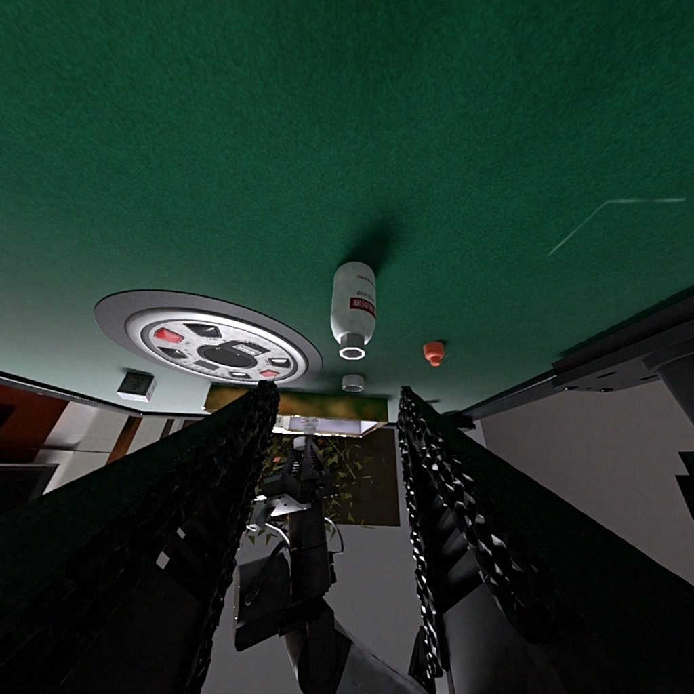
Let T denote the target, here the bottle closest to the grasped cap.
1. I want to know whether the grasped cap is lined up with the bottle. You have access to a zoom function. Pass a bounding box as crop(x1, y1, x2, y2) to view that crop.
crop(240, 400, 340, 500)
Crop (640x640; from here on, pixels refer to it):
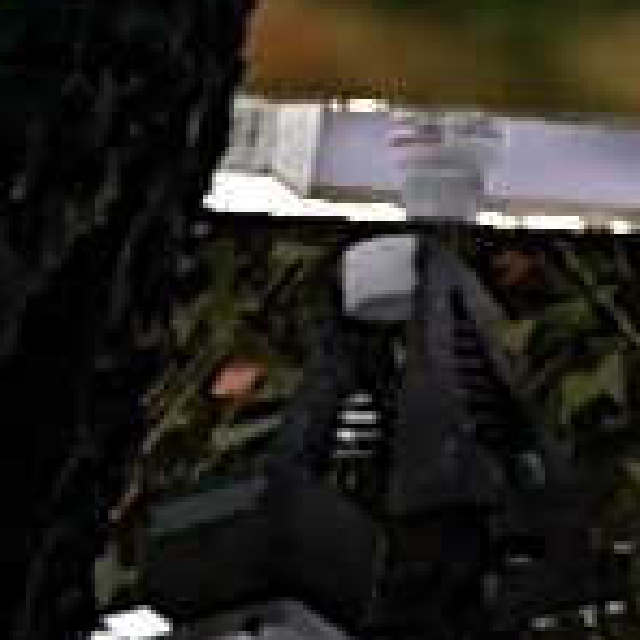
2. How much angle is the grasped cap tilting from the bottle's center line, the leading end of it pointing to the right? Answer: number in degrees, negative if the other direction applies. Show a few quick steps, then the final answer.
Leading end at [395, 252]
10 mm back along its center line: [396, 287]
If it were straight, that would be at [391, 288]
The difference has a component of 4.8 px to the right
At about 3.4 px/mm, that's 4.8 / 3.4 = 1.4 mm
Its tail end leans asin(1.4 / 10) = 8° that way, so its leading end points to the left
Final answer: -8
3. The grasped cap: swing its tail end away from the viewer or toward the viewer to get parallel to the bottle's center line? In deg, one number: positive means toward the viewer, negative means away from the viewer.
-13
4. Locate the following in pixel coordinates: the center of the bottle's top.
[440, 221]
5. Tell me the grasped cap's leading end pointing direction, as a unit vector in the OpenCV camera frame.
[-0.14, -0.77, 0.62]
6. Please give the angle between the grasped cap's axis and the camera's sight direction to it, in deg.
72°
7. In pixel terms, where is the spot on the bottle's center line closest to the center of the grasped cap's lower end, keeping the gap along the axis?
[437, 252]
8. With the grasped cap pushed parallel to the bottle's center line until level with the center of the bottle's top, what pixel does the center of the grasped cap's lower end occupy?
[399, 222]
